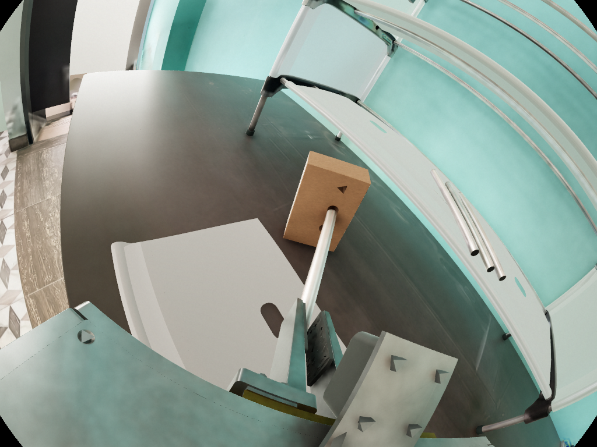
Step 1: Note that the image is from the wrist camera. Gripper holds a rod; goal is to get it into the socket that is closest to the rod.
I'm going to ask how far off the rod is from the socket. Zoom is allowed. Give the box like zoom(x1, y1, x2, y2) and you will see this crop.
zoom(270, 170, 370, 270)
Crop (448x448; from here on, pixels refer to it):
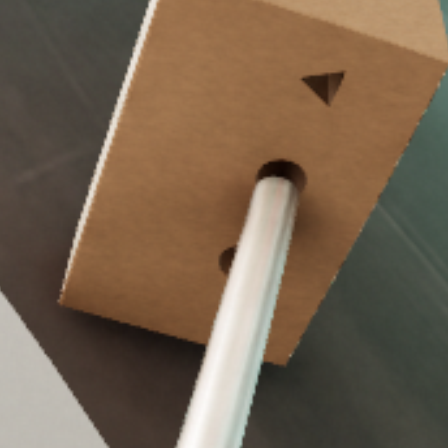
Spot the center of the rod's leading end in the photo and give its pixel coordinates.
(276, 196)
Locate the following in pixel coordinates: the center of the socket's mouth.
(281, 180)
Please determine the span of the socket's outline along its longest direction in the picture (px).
52
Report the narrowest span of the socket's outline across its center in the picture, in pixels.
40
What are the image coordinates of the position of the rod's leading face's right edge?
(299, 198)
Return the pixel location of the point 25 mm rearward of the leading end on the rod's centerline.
(260, 254)
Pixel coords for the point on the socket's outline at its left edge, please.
(255, 179)
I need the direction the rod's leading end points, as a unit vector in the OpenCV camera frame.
[0.25, -0.57, 0.78]
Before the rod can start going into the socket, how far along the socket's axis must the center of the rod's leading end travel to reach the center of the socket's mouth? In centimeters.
0.1 cm
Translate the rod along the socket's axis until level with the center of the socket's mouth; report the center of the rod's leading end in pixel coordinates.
(276, 192)
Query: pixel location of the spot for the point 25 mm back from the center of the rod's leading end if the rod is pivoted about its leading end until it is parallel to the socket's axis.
(273, 264)
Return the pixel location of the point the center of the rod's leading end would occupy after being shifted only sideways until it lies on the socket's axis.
(281, 183)
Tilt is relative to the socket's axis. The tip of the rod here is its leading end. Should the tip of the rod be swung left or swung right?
It should be swung left.
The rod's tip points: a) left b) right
b
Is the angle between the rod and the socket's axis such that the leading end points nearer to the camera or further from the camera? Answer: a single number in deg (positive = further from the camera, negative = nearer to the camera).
+6
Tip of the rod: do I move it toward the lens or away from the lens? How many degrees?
Toward the lens, 6°
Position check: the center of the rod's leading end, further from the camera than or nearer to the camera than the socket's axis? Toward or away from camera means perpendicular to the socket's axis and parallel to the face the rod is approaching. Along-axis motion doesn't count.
further
